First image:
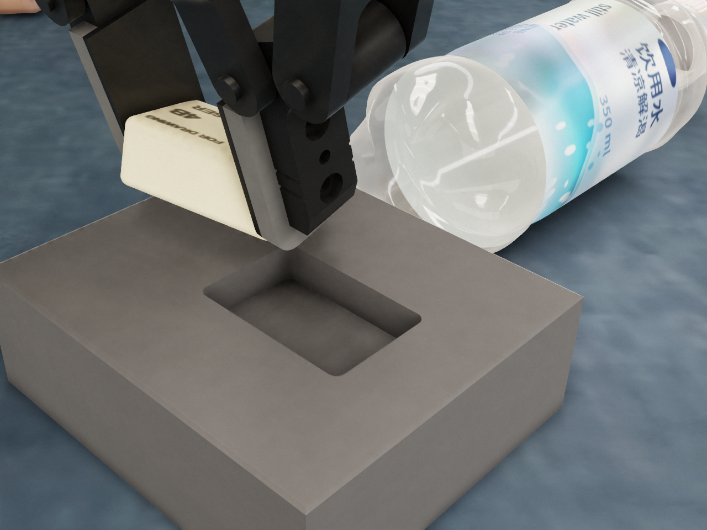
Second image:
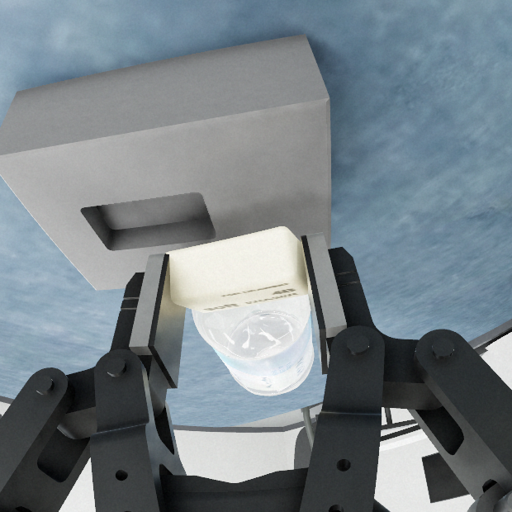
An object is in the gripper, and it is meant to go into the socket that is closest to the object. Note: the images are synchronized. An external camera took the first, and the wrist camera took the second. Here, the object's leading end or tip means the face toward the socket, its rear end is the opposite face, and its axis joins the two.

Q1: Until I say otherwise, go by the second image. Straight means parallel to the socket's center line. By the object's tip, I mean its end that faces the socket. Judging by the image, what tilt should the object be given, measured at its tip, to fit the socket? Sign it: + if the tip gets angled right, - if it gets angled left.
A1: 2°
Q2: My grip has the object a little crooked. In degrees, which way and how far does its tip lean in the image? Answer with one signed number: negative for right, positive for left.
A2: 2°
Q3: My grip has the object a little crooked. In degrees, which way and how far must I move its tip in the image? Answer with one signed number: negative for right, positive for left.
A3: -2°
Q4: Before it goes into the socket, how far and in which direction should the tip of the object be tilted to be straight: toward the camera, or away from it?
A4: 12° away from the camera
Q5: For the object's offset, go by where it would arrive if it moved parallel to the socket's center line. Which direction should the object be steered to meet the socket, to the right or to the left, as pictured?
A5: It should be steered to the left.
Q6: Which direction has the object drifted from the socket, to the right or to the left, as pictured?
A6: It has drifted to the right.
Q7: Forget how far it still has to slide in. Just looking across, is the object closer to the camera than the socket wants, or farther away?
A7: closer
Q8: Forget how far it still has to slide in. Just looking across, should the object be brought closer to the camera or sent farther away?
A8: farther away
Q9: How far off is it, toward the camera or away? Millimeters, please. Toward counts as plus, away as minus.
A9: +5.4 mm
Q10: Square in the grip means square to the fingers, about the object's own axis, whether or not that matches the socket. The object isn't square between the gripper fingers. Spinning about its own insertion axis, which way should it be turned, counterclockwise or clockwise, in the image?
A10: clockwise
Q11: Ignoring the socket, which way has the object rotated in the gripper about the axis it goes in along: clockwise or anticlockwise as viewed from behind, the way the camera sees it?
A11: anticlockwise
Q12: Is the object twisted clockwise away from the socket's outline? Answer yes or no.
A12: No
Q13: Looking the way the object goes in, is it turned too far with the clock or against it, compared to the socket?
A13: Against it
